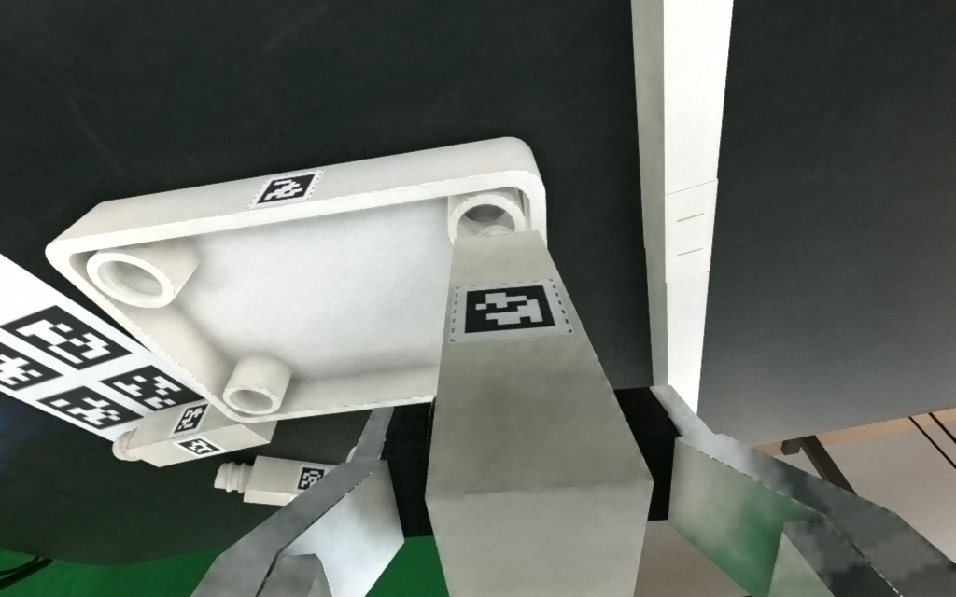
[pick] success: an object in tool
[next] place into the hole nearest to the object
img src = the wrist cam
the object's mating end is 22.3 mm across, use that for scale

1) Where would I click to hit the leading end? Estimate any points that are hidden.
x=495, y=247
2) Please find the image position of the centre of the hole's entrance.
x=485, y=230
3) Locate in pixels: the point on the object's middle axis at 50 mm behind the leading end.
x=503, y=304
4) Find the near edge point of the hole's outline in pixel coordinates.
x=482, y=204
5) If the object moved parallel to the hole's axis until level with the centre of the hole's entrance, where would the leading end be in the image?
x=494, y=243
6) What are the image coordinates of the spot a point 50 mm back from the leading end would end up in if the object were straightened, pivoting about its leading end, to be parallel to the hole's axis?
x=507, y=336
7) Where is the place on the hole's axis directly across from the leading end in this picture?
x=486, y=233
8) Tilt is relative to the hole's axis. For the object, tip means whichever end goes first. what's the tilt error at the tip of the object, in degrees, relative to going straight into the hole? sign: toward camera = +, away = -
-15°
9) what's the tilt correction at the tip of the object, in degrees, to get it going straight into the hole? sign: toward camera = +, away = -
+15°
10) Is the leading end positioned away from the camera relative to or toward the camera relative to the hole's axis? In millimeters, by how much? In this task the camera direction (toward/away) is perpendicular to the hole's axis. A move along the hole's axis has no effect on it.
Away, 7 mm
